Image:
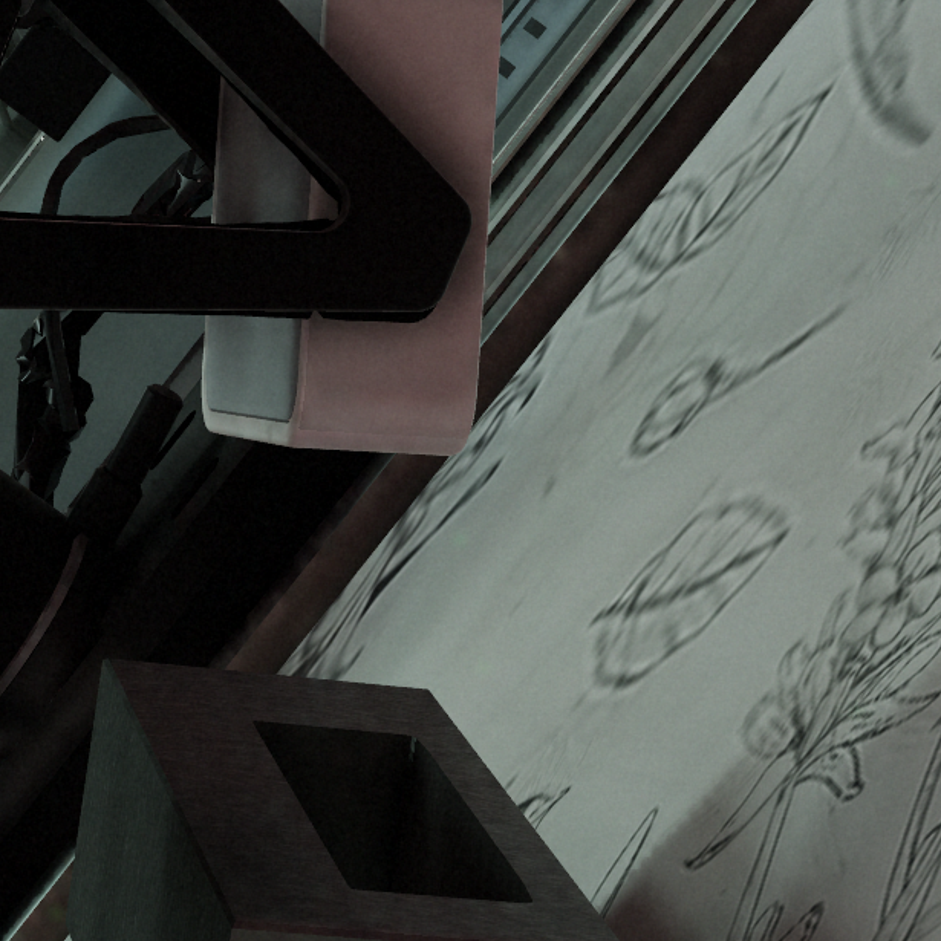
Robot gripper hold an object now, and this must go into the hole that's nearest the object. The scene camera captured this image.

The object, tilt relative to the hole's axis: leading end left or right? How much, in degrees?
6 degrees right
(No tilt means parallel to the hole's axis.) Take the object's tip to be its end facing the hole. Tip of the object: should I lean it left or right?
Left.
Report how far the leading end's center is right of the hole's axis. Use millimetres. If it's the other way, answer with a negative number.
-14.6
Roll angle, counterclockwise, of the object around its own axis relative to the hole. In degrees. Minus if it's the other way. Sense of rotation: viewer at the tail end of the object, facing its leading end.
0
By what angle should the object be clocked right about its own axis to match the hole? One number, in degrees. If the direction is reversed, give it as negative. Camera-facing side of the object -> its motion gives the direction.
0
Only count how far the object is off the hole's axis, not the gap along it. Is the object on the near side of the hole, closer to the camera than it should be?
No
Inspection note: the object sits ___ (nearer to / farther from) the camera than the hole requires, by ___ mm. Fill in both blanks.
Farther from, 16.8 mm
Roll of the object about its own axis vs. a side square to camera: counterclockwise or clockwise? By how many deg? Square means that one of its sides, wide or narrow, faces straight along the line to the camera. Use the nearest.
12 degrees counterclockwise
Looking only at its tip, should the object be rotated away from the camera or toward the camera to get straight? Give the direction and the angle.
Away from the camera, 10°
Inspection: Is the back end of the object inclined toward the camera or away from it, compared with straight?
The back end is inclined 10° away from the camera.
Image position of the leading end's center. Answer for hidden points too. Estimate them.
(327, 443)
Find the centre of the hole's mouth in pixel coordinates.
(386, 806)
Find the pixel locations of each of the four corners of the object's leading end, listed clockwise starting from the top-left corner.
(201, 431), (358, 439), (468, 458), (292, 448)
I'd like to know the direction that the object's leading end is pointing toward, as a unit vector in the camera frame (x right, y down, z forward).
[-0.06, 1.00, 0.06]
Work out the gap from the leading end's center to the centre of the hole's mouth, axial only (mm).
41.4
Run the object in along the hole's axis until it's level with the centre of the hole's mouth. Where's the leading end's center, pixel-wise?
(279, 752)
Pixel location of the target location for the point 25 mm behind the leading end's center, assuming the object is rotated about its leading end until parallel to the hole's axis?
(357, 251)
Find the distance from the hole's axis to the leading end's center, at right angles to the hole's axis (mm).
22.3
